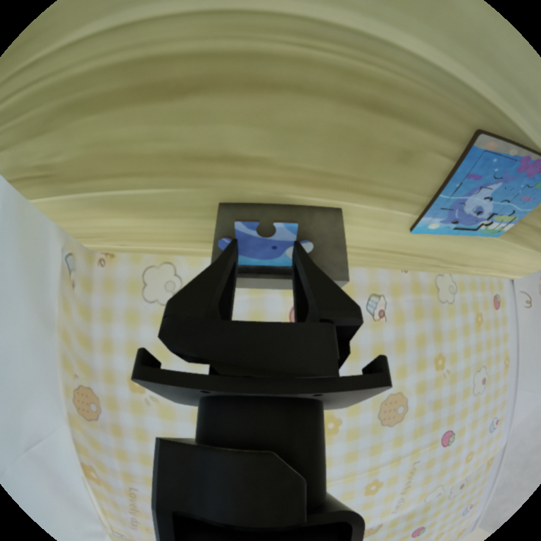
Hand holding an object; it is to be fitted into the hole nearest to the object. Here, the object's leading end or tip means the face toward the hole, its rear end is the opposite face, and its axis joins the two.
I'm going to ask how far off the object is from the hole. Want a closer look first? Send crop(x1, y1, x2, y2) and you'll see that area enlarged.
crop(180, 140, 360, 320)
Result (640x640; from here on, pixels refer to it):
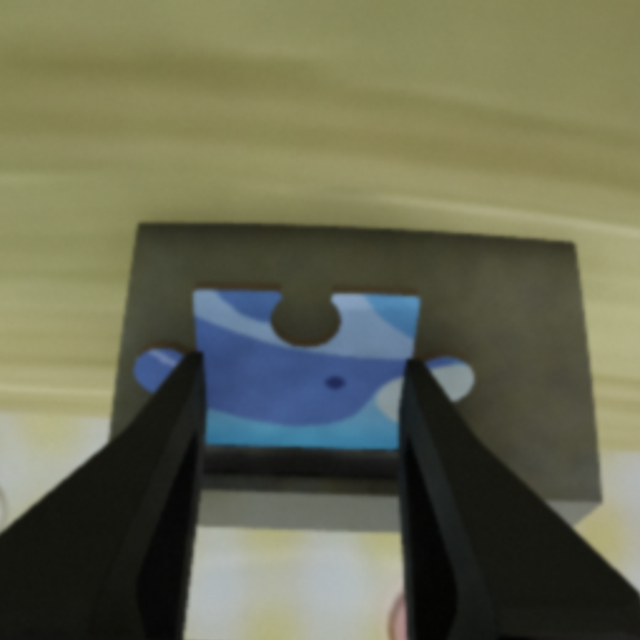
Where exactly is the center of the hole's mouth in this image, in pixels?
(317, 463)
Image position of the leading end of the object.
(301, 442)
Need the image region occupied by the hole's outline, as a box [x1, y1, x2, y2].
[160, 443, 473, 482]
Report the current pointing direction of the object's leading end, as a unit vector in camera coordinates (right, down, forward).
[-0.04, 0.67, 0.75]
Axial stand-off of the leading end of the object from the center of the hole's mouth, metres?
0.0078 m
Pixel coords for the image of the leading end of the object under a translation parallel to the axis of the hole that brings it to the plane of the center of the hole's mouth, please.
(301, 454)
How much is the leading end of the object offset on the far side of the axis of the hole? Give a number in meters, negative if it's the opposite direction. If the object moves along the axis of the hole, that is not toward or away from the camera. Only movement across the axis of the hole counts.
0.0017
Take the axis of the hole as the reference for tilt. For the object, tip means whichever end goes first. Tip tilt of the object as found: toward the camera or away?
As found, the tip is tilted 23° toward the camera.
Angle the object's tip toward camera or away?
away
